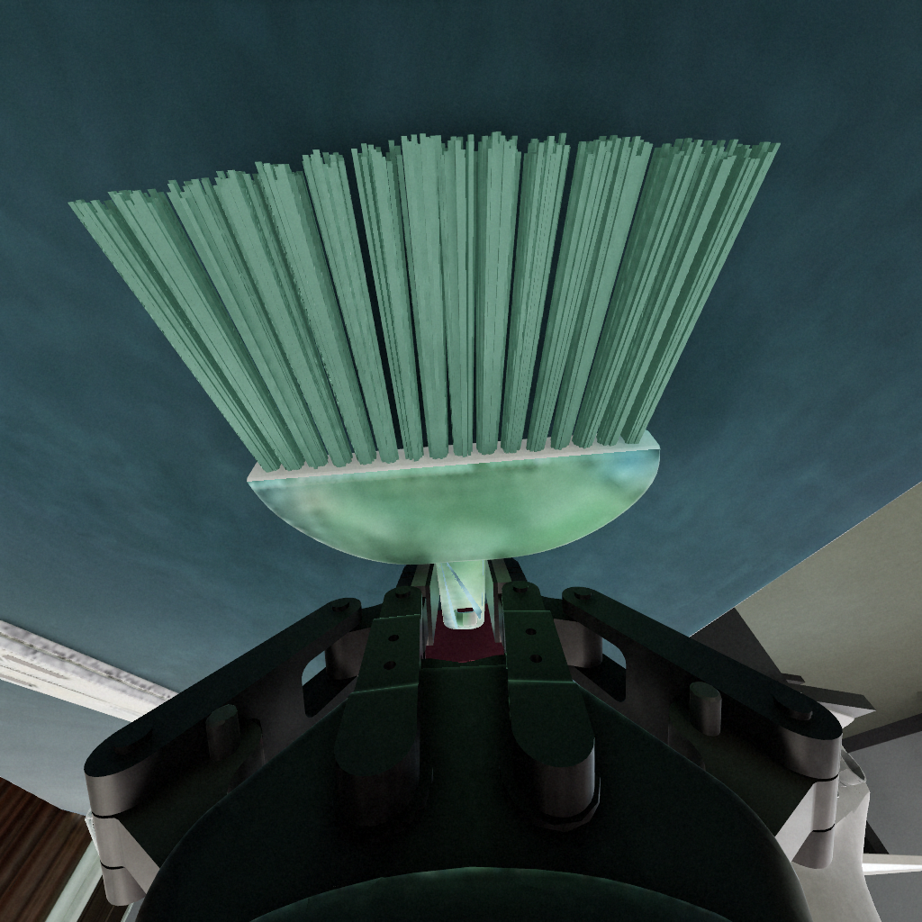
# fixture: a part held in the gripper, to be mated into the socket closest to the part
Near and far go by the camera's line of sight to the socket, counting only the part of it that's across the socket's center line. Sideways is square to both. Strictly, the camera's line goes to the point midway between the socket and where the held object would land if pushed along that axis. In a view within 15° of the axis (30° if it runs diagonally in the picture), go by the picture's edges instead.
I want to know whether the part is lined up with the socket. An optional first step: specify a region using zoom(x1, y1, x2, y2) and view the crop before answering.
zoom(370, 460, 610, 700)
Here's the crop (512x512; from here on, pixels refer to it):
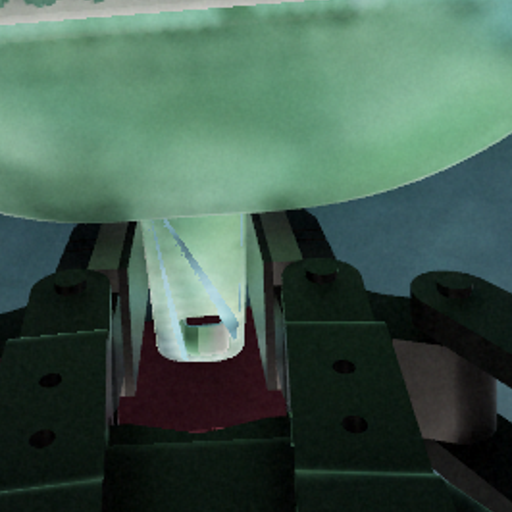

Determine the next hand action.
Swing the part's rear end 7 deg left and 11 deg farther from the camera, pivoting on its leading end. Move the part 17.0 mm left and 4.9 mm closer to the camera. Then push it straight in.
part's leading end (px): (202, 346)
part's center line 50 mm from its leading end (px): (198, 248)
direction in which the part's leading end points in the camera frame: [0.03, 0.74, 0.67]
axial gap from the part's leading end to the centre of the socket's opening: 35.5 mm
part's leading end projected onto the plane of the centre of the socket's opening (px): (228, 408)
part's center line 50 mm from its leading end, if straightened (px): (153, 231)
